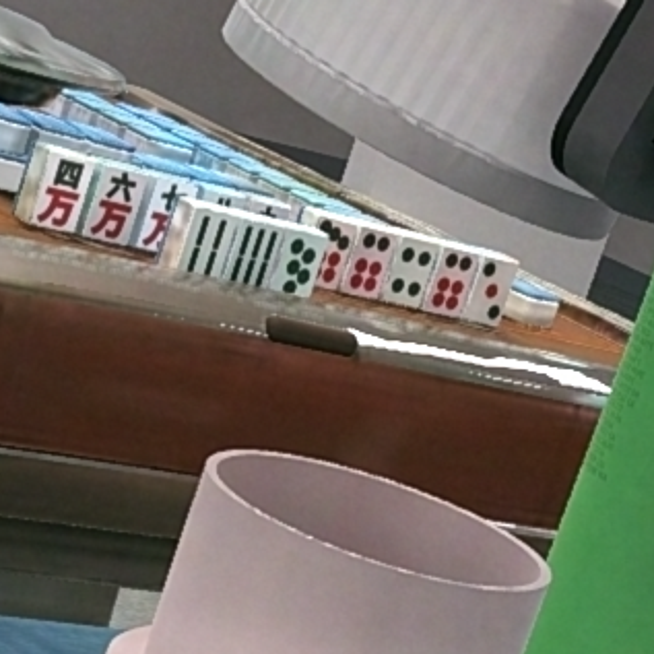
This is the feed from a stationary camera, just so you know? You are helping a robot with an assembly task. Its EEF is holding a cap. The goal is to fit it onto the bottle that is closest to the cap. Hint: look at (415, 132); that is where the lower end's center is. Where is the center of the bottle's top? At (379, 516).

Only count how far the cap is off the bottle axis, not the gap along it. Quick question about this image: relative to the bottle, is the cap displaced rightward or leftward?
It's displaced leftward.
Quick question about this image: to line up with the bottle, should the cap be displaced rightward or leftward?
It should be displaced rightward.
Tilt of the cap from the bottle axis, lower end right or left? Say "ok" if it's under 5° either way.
left
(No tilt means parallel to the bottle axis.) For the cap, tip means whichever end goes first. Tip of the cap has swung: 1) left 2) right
1
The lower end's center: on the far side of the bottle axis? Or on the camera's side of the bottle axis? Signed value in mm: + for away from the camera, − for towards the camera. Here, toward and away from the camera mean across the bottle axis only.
7
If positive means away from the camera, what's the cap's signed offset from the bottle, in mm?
+7 mm
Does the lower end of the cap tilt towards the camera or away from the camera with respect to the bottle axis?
away
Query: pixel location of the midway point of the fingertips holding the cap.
(473, 22)
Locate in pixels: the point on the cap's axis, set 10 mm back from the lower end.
(467, 36)
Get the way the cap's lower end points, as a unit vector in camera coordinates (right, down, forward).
[-0.46, 0.83, 0.31]
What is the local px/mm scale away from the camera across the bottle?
2.3
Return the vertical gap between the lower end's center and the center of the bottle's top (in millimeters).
34 mm
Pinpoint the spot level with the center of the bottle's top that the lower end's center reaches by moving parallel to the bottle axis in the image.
(300, 472)
